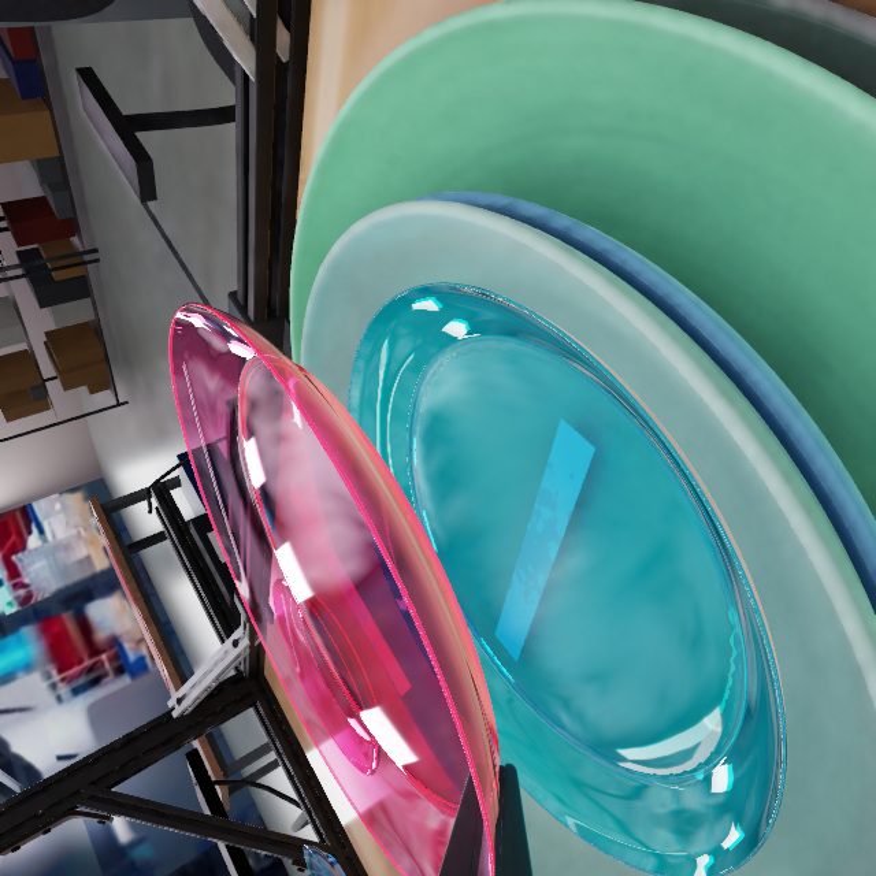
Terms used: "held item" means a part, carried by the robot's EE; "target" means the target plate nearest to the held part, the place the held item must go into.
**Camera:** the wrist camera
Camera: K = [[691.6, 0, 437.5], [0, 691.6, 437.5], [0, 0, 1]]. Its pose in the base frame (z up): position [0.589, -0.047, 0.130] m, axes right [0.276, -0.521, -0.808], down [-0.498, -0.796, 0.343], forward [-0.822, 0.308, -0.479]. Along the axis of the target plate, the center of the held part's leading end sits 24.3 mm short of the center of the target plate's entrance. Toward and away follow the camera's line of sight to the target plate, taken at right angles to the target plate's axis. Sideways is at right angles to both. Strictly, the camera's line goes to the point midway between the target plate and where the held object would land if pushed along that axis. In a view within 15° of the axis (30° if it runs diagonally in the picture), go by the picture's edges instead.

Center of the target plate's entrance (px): [483, 608]
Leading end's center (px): [346, 583]
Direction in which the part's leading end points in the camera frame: [0.81, -0.36, 0.46]
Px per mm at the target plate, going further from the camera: 1.7
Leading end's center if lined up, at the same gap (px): [404, 656]
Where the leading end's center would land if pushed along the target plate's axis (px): [422, 545]
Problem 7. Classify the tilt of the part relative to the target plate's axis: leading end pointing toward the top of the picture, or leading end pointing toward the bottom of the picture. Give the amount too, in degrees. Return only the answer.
0°
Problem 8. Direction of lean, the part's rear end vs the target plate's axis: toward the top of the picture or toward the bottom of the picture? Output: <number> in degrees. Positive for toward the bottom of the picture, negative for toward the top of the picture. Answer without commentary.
0
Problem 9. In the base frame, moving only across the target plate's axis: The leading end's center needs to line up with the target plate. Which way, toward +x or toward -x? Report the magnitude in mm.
+x, 11.8 mm
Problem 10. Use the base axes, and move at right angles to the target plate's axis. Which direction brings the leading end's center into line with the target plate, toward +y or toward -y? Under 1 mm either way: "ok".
-y
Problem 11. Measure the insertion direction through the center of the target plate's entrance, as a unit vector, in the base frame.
[0.00, 0.00, -1.00]
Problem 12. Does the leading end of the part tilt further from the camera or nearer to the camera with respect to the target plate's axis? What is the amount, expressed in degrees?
Nearer, 1°
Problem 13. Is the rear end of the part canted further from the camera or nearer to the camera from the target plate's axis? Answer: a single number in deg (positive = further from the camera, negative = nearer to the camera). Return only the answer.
+1
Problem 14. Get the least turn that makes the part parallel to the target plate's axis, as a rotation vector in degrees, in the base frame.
[0, 2, 0]
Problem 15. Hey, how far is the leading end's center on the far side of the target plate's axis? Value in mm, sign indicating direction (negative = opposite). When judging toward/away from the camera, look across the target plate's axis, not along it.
+15.3
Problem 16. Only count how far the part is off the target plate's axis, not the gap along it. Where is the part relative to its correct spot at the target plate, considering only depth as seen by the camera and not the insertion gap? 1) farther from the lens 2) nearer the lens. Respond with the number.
1
